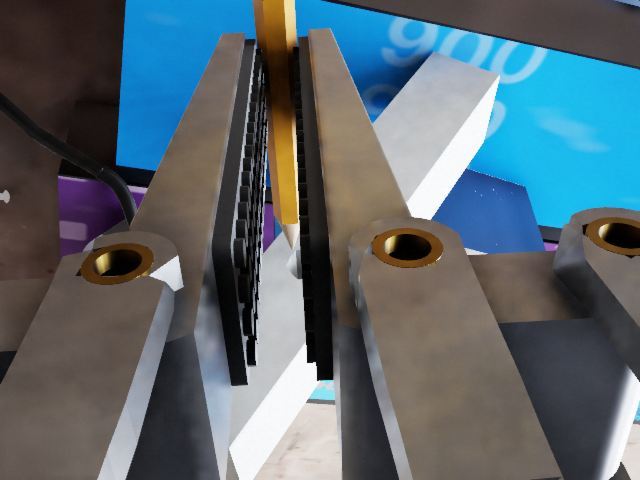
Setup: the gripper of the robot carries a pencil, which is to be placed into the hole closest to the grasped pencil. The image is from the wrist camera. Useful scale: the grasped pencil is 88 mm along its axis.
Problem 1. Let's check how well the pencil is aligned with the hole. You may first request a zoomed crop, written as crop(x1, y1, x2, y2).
crop(220, 160, 380, 320)
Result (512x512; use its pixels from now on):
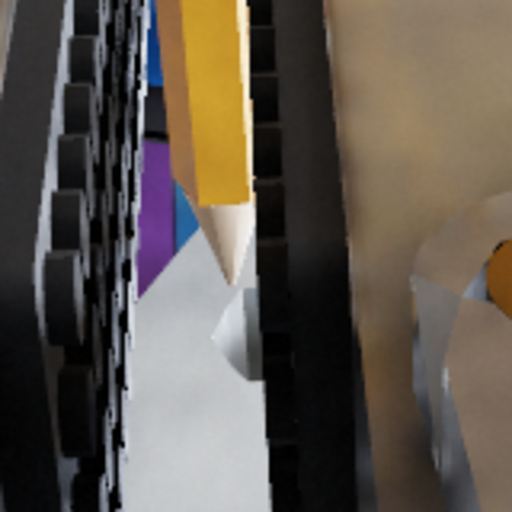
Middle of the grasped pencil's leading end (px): [231, 284]
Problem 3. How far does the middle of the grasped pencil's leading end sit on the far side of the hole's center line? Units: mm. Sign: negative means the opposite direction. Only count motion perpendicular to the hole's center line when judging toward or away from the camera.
+3.6
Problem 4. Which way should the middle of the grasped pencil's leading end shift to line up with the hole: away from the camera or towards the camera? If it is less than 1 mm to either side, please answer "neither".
Towards
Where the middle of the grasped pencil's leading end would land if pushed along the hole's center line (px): [232, 299]
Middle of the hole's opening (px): [278, 333]
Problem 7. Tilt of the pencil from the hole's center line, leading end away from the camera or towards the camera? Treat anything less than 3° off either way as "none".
Towards
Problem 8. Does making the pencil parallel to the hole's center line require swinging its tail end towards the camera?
Yes
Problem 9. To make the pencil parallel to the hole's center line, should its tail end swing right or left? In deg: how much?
0°
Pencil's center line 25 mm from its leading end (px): [213, 41]
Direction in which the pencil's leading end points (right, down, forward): [0.02, 0.69, 0.72]
